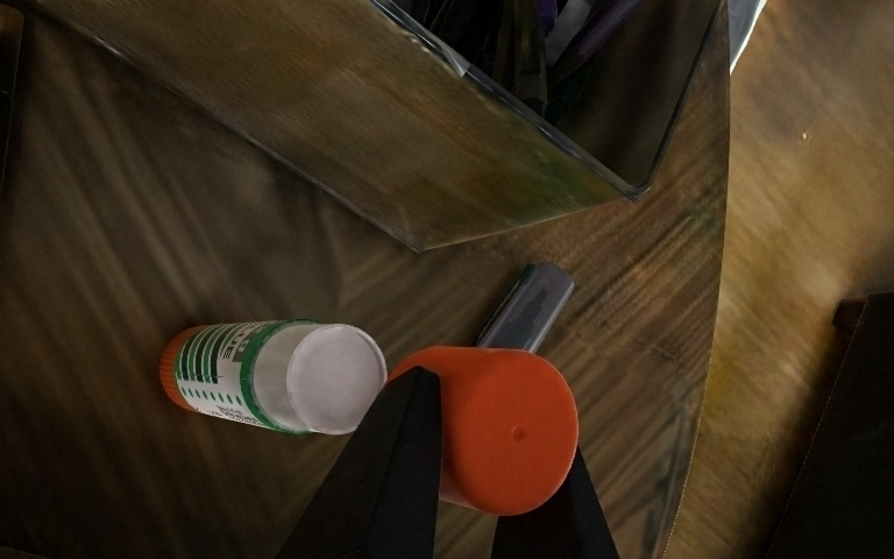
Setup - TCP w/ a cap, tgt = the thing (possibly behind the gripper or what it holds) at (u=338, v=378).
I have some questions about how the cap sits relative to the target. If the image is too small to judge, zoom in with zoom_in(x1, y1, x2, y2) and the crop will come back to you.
zoom_in(250, 169, 640, 559)
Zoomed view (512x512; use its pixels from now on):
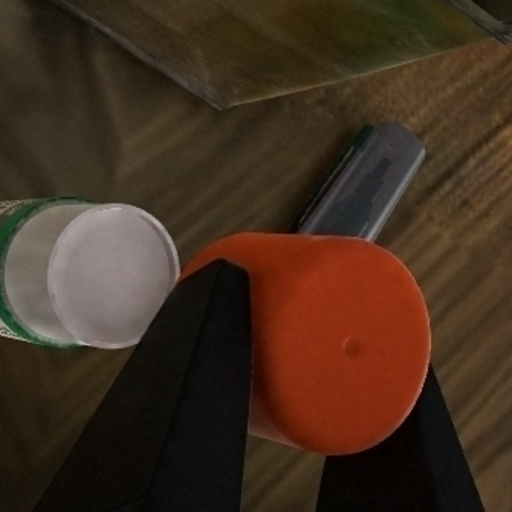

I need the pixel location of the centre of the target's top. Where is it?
(115, 275)

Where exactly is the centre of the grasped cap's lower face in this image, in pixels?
(248, 329)

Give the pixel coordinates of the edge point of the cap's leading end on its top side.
(259, 233)

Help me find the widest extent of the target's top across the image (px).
146 px

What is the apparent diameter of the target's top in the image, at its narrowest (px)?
132 px

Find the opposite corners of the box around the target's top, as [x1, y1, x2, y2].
[47, 203, 179, 348]

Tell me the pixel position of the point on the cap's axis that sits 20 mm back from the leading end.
(335, 343)

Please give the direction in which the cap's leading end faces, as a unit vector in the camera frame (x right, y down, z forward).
[-0.53, 0.05, 0.85]

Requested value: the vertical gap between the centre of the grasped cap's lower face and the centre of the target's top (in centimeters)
3.45 cm

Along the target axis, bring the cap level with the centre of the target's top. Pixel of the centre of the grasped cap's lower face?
(135, 313)

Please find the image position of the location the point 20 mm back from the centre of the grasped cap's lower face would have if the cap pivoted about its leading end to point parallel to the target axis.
(336, 342)

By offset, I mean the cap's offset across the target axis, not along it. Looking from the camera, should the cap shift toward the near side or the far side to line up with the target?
Near side

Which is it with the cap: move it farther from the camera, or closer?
Move it closer to the camera, 4.2 mm.
